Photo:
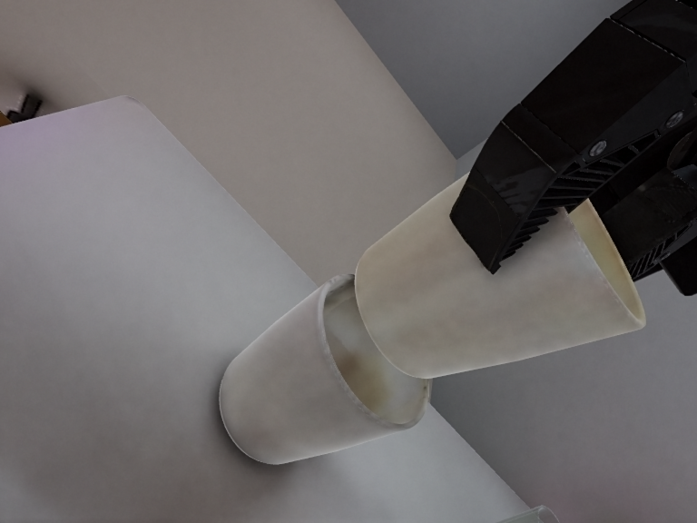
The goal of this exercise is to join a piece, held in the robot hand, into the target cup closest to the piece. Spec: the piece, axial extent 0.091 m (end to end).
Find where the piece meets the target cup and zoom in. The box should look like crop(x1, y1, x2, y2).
crop(240, 120, 640, 520)
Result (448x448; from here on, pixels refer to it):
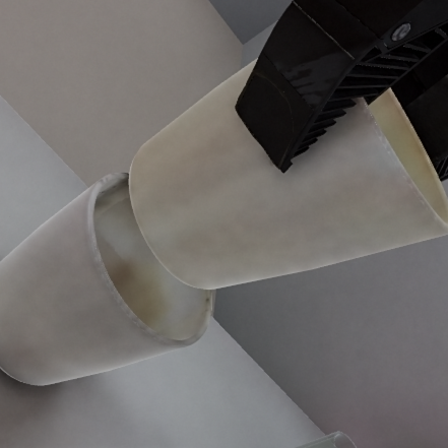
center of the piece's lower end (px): (178, 214)
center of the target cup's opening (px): (156, 251)
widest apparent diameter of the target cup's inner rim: 177 px
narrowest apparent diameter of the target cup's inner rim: 92 px
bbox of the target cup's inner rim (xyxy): [94, 176, 209, 338]
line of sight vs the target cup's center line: 58.6°
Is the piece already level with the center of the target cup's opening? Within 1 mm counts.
no
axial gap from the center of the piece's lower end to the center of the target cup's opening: 17.2 mm
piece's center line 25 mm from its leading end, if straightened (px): (225, 187)
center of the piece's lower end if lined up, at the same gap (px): (187, 235)
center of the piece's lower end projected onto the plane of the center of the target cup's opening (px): (148, 231)
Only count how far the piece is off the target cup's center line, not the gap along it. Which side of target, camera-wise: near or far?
Far.
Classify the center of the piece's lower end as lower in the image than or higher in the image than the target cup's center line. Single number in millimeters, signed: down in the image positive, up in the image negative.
-9.7
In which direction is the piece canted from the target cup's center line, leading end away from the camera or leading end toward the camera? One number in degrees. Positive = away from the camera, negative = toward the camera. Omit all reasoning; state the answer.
+3.8
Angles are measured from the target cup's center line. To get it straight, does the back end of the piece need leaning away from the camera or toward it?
Away from the camera
